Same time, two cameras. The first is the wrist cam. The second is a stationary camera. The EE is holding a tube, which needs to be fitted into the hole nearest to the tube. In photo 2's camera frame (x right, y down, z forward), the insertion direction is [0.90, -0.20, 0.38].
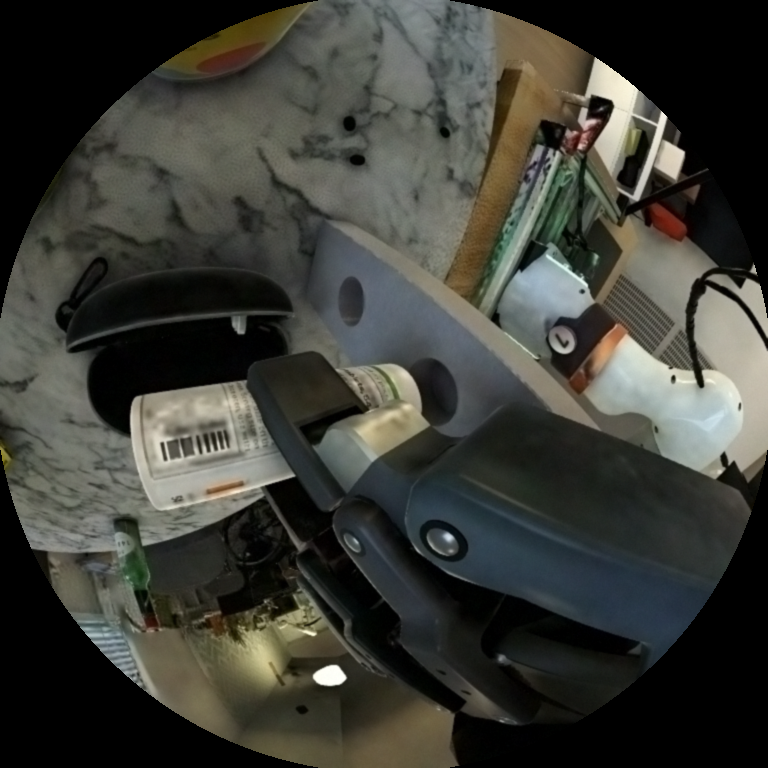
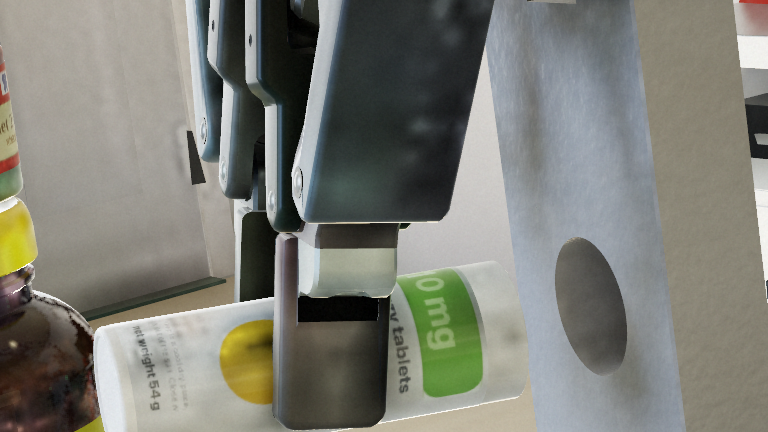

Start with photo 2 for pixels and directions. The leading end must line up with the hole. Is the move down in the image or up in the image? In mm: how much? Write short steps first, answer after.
Leading end at (503, 329), hole at (590, 306)
Gap along the axis ≈ 20.3 mm
Pushed straight in, it lands at (589, 308)
Its miss has a component of 0.9 px down in the image
Scale that way ≈ 4.82 px/mm
Offset = 0.9 / 4.82 = 0.2 mm
Answer: up, 0.2 mm
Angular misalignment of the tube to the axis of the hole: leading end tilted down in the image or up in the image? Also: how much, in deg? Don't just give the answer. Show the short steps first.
Leading end at (503, 329)
50 mm back along its center line: (267, 370)
If it were straight, that would be at (278, 385)
The difference has a component of 16.8 px up in the image
At about 5.08 px/mm, that's 16.8 / 5.08 = 3.3 mm
Its back end leans asin(3.3 / 50) = 4° that way, so its leading end points down in the image
Answer: down, 4°
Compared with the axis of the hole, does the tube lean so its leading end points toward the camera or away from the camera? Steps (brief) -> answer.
Leading end at (503, 329)
50 mm back along its center line: (267, 370)
If it were straight, that would be at (278, 385)
The difference has a component of 8.5 px away from the camera
At about 1.64 px/mm, that's 8.5 / 1.64 = 5.2 mm
Its back end leans asin(5.2 / 50) = 6° that way, so its leading end points toward the camera
Answer: toward
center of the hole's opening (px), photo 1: (429, 392)
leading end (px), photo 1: (392, 402)
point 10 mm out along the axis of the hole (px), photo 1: (412, 397)
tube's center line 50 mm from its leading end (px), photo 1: (259, 431)
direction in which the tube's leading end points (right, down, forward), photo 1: [0.74, -0.12, 0.67]
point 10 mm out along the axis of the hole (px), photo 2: (547, 317)
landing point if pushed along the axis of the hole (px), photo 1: (429, 391)
